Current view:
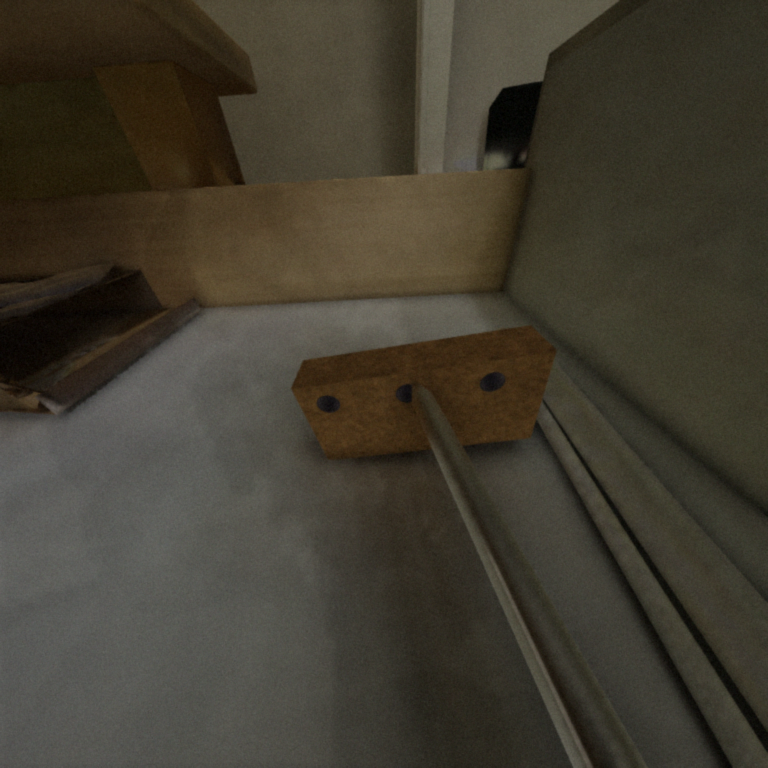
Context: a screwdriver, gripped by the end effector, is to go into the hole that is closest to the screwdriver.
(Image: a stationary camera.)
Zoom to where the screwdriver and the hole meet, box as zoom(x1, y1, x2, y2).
zoom(330, 300, 500, 470)
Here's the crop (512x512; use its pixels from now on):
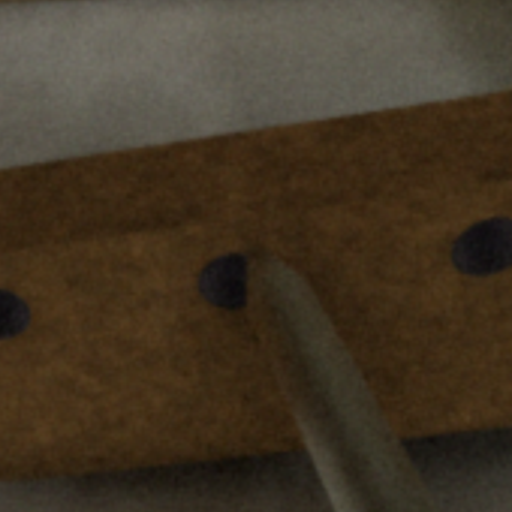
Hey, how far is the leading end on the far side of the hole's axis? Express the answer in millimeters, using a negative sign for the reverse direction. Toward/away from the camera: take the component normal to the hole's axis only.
-5
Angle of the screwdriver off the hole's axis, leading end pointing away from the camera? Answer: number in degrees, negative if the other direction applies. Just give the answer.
2
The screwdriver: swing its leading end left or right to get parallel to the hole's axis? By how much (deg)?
right, 11°
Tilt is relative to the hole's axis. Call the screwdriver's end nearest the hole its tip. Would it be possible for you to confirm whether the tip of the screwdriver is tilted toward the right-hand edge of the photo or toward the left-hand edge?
It is tilted toward the left-hand edge.
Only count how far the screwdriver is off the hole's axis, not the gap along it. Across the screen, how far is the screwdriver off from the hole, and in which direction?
3 mm to the right
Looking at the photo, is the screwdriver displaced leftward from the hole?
No
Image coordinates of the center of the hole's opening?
(234, 282)
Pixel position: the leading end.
(255, 254)
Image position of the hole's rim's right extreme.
(267, 277)
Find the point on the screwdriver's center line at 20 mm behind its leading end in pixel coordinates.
(324, 388)
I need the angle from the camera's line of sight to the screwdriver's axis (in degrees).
39°
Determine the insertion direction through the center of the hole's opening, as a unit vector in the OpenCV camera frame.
[-0.01, -0.63, 0.78]
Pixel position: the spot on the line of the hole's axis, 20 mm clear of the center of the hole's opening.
(252, 428)
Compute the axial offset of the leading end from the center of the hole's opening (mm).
2 mm
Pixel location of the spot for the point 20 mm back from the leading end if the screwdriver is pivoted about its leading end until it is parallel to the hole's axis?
(280, 404)
